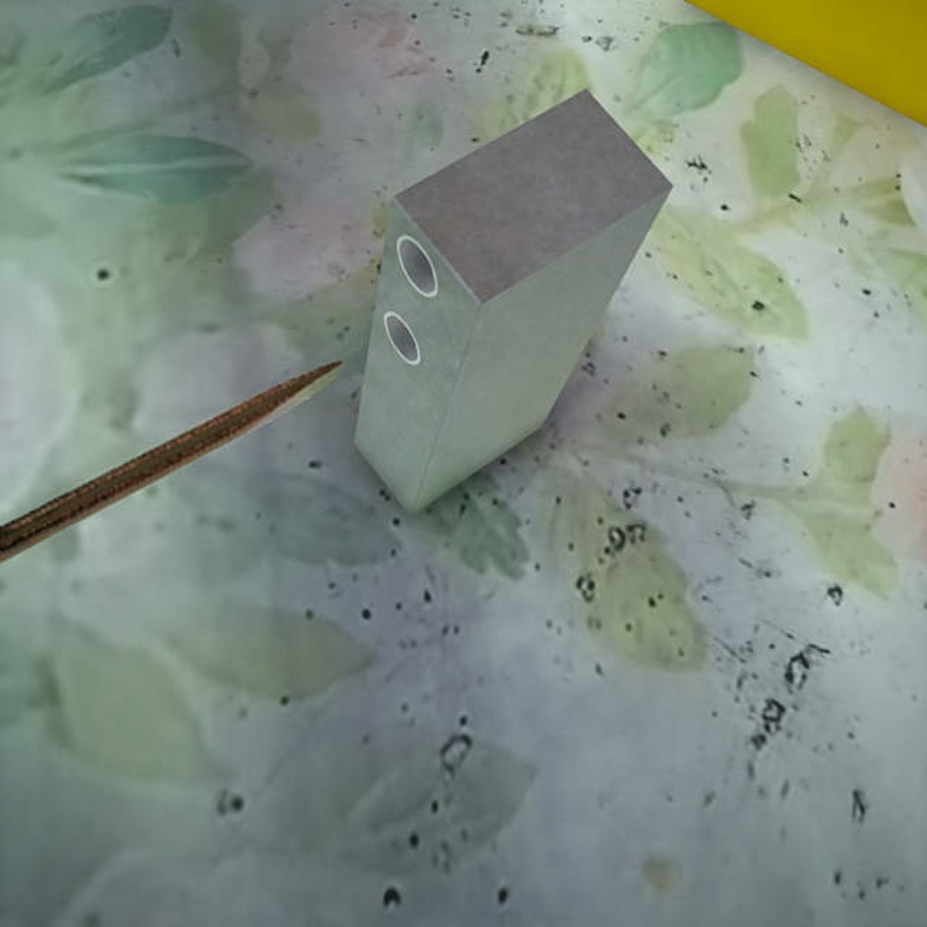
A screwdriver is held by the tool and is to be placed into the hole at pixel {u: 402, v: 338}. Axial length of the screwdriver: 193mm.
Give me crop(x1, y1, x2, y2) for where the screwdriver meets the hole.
crop(170, 210, 520, 560)
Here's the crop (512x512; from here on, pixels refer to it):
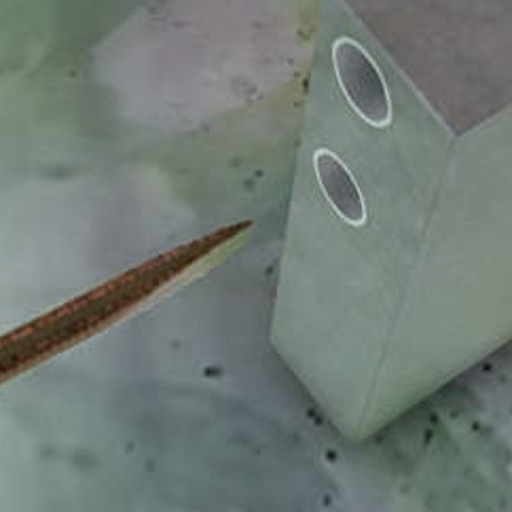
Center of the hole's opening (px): [339, 187]
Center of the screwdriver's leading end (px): [248, 231]
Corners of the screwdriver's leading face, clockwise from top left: [248, 217], [253, 224], [249, 244], [244, 237]
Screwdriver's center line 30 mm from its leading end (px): [30, 345]
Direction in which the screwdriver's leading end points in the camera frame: [0.80, -0.47, 0.38]
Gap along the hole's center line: 16.4 mm
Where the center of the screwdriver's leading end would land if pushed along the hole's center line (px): [355, 165]
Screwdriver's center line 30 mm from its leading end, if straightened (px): [37, 360]
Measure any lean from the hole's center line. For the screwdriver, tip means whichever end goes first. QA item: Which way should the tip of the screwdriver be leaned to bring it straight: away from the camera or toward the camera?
The tip should be leaned 2.6° toward the camera.
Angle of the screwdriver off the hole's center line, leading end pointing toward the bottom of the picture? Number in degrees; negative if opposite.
3.6
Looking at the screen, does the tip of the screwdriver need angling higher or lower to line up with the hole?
Higher
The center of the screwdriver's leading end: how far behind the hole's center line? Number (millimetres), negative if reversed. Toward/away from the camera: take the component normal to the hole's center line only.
-9.1
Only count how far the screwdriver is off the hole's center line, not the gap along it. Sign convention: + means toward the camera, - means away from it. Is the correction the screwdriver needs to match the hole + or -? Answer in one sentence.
The correction is -.
